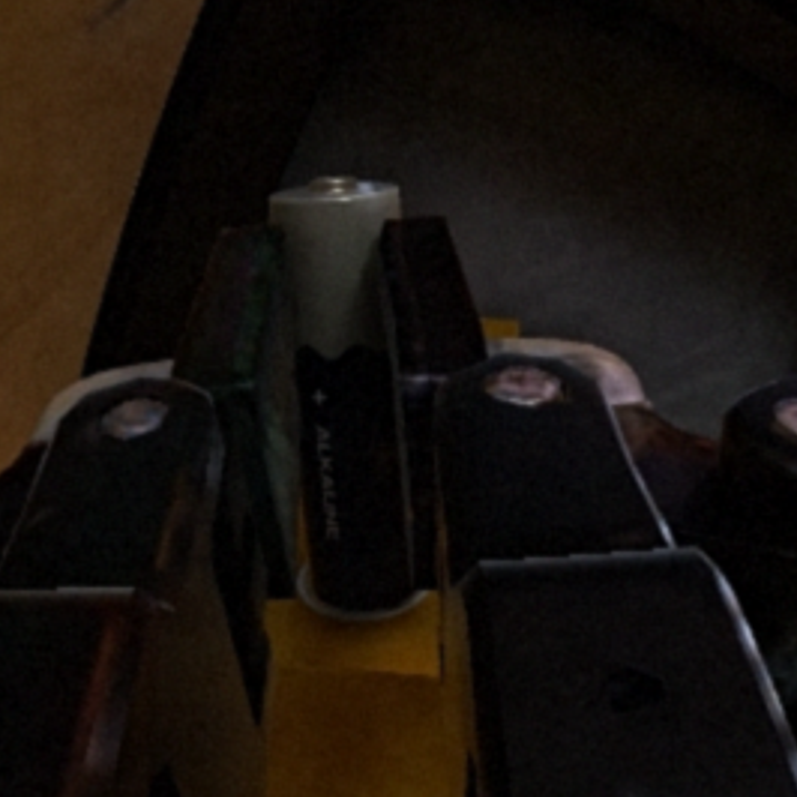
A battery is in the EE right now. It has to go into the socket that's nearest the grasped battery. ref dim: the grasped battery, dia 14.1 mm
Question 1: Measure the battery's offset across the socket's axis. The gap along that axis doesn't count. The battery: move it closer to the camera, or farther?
Farther
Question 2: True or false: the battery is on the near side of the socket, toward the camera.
True
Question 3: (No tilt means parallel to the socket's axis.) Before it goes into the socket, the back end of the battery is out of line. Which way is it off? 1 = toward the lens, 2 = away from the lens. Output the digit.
2
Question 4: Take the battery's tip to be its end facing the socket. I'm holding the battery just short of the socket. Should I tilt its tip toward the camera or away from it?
Away from the camera.
